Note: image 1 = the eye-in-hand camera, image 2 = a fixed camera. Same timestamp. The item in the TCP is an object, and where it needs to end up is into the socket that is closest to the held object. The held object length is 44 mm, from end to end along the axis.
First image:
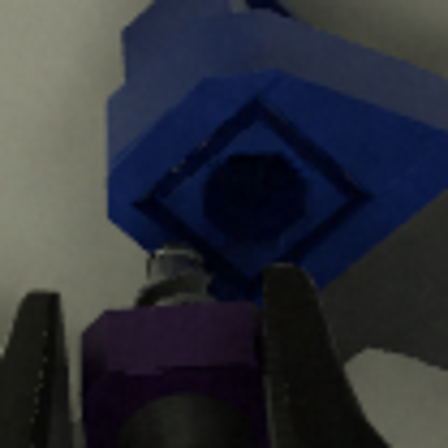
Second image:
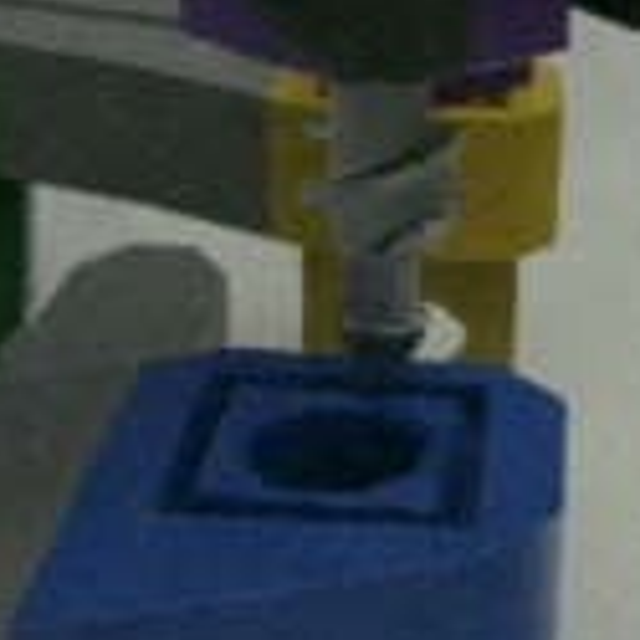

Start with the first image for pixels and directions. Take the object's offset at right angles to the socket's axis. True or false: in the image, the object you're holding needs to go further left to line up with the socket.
False
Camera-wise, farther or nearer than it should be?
Farther
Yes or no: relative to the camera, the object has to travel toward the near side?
Yes
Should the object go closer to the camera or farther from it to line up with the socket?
Closer
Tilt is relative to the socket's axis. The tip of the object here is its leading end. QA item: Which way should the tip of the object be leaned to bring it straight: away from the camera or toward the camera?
The tip should be leaned 2° away from the camera.
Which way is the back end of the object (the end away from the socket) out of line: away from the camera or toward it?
Away from the camera
